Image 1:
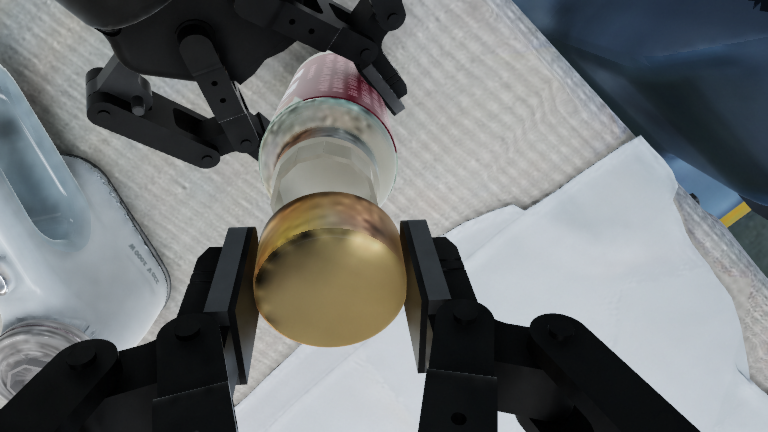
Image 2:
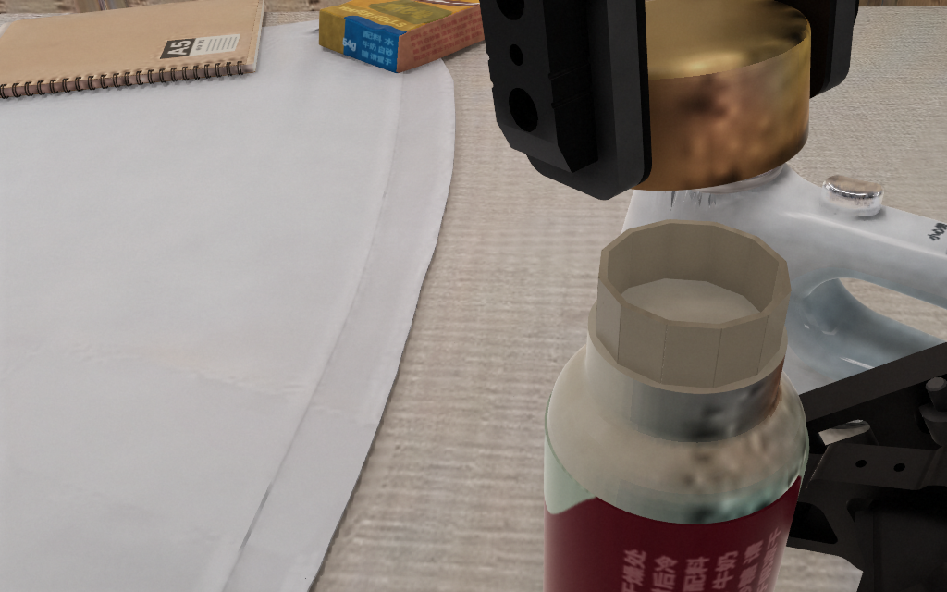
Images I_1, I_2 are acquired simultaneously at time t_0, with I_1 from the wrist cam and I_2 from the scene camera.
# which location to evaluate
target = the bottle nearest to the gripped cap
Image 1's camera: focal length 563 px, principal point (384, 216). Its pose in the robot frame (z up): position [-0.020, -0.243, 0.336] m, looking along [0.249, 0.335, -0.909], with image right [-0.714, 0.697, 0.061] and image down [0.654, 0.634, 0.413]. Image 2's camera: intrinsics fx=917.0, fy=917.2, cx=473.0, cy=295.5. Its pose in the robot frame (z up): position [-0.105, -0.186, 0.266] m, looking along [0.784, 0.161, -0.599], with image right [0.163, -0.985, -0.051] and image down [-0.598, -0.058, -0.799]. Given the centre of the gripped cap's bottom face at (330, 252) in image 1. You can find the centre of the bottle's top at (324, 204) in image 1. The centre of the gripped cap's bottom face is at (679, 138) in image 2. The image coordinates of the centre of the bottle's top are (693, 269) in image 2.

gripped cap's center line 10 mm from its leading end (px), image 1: (331, 273)
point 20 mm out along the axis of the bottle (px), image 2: (704, 173)
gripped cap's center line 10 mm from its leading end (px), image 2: (677, 81)
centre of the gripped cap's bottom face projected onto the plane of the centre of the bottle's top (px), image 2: (667, 265)
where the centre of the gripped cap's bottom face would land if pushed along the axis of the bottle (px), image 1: (332, 214)

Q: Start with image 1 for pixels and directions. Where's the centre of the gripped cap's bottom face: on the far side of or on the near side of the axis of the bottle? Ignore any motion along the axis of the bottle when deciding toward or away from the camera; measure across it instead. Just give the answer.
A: far side

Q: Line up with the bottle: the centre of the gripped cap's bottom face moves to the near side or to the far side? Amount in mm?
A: near side, 4 mm

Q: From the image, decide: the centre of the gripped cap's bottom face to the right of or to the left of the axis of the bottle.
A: right

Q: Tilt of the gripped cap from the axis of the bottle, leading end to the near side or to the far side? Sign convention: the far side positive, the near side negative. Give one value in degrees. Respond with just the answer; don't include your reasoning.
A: -7.8

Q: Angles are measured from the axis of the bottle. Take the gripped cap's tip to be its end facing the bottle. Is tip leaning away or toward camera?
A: toward

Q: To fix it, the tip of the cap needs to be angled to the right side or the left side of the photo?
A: It needs to be angled to the right side.

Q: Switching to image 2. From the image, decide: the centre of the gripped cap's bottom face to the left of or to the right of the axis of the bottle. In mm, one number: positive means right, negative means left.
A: -5

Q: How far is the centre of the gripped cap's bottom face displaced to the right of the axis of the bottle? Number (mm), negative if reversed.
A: -5
